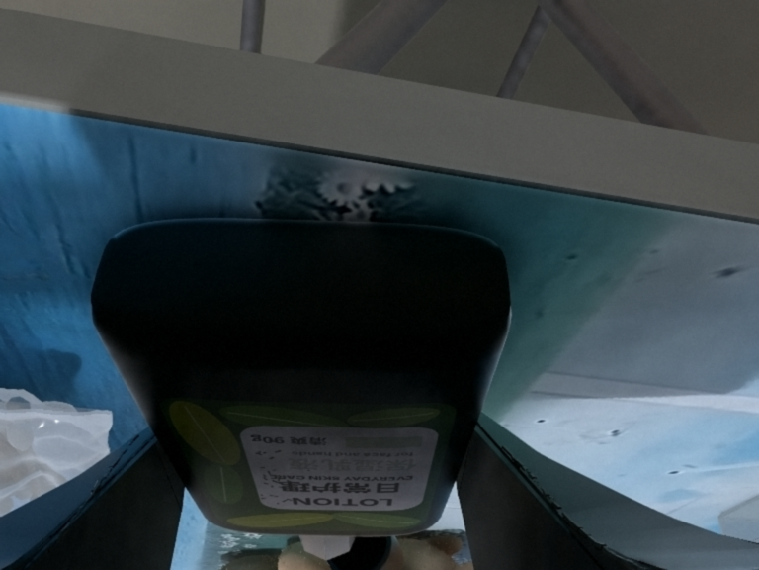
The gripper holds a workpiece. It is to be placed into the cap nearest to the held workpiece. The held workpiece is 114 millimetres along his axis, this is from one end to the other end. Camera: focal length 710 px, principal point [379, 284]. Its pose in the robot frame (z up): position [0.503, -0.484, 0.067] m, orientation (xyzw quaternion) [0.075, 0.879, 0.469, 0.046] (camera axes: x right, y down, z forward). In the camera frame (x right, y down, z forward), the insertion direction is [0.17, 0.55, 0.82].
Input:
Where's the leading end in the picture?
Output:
[327, 528]
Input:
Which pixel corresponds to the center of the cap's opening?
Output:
[357, 542]
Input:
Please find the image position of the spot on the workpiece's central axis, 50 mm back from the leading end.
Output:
[321, 456]
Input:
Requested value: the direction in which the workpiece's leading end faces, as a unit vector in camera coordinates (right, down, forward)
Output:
[-0.03, 0.58, 0.81]
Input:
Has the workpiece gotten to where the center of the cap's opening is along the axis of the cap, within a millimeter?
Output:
No
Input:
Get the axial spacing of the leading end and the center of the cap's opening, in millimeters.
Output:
27 mm
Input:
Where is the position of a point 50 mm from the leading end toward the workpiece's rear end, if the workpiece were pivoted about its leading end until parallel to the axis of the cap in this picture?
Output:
[272, 464]
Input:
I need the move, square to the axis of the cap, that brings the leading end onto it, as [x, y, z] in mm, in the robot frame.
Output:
[-2.3, 0.0, -2.8]
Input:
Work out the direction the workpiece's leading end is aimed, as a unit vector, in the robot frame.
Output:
[0.21, 0.98, 0.03]
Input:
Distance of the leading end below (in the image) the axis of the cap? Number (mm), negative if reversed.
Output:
3
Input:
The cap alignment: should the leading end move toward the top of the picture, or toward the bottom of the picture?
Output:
Up
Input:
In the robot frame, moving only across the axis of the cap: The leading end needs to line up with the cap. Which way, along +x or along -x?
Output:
-x
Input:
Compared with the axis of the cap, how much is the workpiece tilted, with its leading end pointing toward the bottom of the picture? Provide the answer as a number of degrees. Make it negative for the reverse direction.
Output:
2
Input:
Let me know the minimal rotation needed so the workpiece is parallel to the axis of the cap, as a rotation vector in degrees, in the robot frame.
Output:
[-2, 0, 12]
